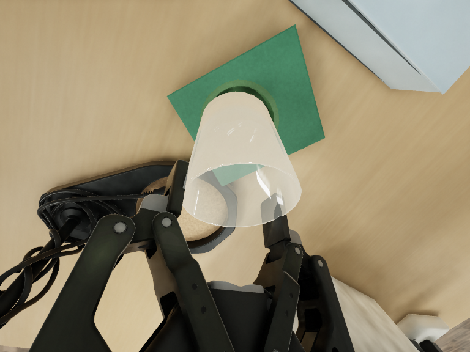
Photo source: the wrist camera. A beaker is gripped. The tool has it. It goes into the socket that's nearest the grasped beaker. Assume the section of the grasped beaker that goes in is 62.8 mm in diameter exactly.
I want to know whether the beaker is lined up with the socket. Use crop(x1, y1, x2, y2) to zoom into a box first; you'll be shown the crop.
crop(120, 40, 330, 250)
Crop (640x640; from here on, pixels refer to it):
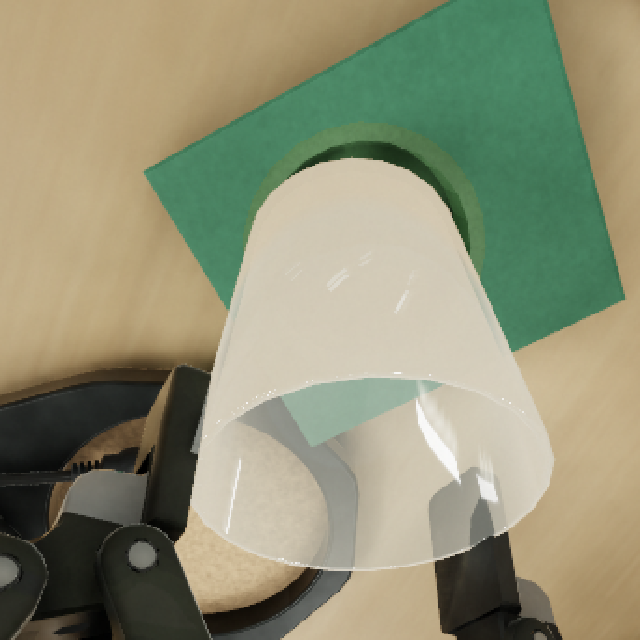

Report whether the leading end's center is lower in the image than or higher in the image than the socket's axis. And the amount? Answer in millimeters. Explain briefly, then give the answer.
Leading end at (352, 257), socket at (366, 257)
Gap along the axis ≈ 12.9 mm
Pushed straight in, it lands at (348, 248)
Its miss has a component of 8.8 px up in the image
Scale that way ≈ 3.26 px/mm
Offset = 8.8 / 3.26 = 2.7 mm
=> 2.7 mm higher

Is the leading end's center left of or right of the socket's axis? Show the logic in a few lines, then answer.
Leading end at (352, 257), socket at (366, 257)
Gap along the axis ≈ 12.9 mm
Pushed straight in, it lands at (348, 248)
Its miss has a component of 17.3 px left
Scale that way ≈ 3.2 px/mm
Offset = 17.3 / 3.2 = 5.4 mm
=> Left

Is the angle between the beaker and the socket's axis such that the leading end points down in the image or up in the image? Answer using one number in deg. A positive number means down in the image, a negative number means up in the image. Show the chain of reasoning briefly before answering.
Leading end at (352, 257)
50 mm back along its center line: (361, 385)
If it were straight, that would be at (375, 308)
The difference has a component of 83.2 px down in the image
At about 4.15 px/mm, that's 83.2 / 4.15 = 20.0 mm
Its tail end leans asin(20.0 / 50) = 24° that way, so its leading end points up in the image
=> -24

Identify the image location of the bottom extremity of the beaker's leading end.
(350, 334)

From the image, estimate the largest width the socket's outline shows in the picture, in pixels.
217

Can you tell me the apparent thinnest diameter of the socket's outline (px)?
209

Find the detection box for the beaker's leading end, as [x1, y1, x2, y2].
[248, 157, 456, 334]

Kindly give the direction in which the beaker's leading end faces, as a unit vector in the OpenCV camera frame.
[-0.04, -0.77, 0.63]

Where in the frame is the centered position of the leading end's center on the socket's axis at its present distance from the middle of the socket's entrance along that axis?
(371, 266)
